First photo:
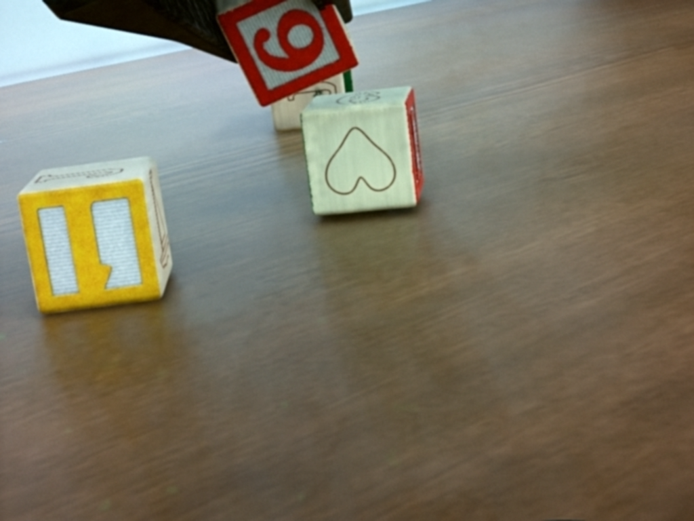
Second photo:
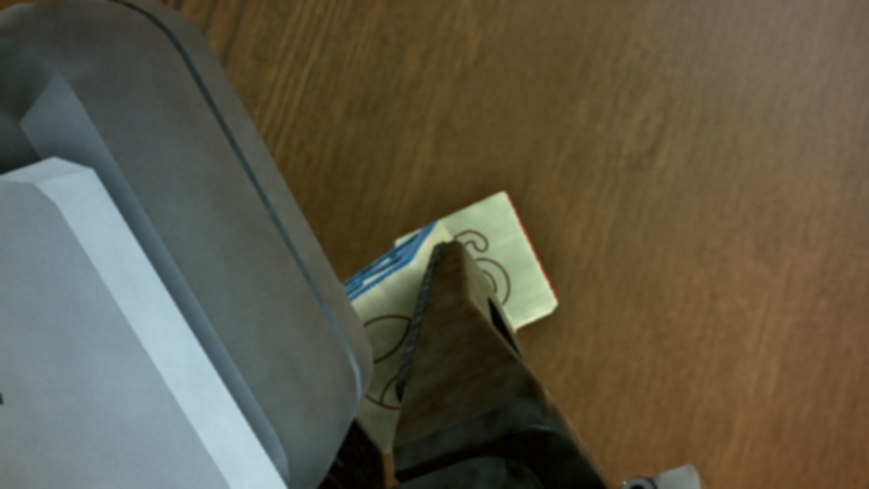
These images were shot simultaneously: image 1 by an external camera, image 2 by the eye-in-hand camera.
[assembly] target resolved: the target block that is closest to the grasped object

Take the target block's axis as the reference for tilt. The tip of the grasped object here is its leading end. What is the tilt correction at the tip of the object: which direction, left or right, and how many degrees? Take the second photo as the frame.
Left, 5°
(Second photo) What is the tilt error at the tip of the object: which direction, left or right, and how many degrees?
Right, 5°
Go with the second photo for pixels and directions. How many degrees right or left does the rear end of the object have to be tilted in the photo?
5° right.
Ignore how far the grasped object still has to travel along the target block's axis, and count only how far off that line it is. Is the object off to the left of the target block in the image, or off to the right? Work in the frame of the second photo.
It's off to the left.
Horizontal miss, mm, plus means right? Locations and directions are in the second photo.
-10.4 mm
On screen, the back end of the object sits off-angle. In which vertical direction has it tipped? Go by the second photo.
Down
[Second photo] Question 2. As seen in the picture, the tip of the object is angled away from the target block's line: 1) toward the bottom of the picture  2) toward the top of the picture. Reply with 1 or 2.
2
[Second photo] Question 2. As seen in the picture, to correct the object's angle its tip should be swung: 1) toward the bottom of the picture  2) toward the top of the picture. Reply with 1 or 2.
1
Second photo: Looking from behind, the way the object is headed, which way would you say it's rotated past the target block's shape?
Counterclockwise.
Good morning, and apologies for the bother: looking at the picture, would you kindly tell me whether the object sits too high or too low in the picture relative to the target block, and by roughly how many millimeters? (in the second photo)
Too low, by 9.0 mm
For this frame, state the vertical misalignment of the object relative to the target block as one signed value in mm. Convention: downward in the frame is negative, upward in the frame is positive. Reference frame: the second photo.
-9.0 mm
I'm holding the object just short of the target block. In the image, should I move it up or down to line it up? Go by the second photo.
up
